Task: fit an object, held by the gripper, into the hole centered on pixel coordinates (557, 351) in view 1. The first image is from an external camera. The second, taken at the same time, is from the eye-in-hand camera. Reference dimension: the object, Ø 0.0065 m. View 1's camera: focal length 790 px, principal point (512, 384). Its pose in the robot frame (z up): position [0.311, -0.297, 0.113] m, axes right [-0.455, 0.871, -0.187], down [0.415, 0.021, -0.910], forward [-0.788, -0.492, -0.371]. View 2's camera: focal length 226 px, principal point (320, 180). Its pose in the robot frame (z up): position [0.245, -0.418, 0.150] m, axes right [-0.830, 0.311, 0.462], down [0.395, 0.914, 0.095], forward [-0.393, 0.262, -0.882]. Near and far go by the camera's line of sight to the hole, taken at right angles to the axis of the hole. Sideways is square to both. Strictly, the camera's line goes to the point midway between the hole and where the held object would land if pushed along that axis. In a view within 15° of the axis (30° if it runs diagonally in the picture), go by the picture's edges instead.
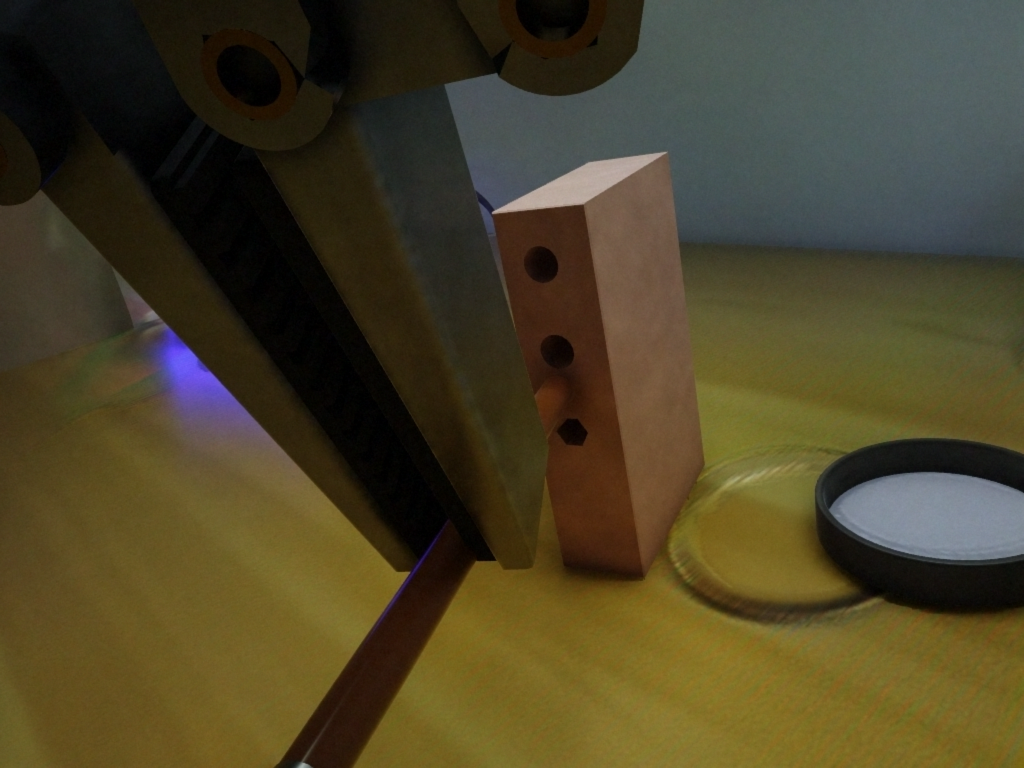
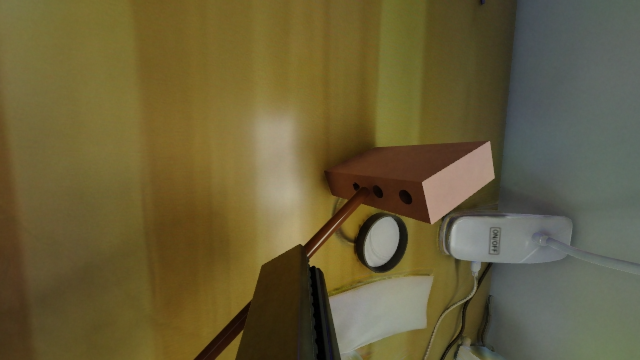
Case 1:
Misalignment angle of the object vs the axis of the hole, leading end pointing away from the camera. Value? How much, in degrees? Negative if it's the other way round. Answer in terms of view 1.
14

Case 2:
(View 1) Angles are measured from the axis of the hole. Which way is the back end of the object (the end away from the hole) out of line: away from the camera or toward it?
Toward it

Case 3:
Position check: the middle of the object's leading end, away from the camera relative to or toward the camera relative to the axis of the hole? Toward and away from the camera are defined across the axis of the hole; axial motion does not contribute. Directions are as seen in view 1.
Away

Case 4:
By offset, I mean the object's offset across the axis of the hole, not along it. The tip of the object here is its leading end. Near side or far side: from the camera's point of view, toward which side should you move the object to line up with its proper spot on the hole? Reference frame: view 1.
Near side

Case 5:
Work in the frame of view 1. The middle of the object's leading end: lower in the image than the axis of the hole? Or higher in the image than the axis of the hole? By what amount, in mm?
Lower, 5.8 mm
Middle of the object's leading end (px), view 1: (558, 389)
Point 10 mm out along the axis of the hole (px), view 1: (536, 371)
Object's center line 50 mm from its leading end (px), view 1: (492, 491)
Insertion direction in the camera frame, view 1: [0.46, -0.42, 0.79]
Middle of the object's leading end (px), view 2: (366, 190)
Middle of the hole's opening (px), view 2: (377, 191)
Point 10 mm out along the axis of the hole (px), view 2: (363, 199)
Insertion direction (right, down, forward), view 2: [0.83, -0.40, 0.39]
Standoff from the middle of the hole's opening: 1.5 mm
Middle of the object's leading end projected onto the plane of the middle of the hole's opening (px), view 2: (368, 189)
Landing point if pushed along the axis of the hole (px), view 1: (561, 386)
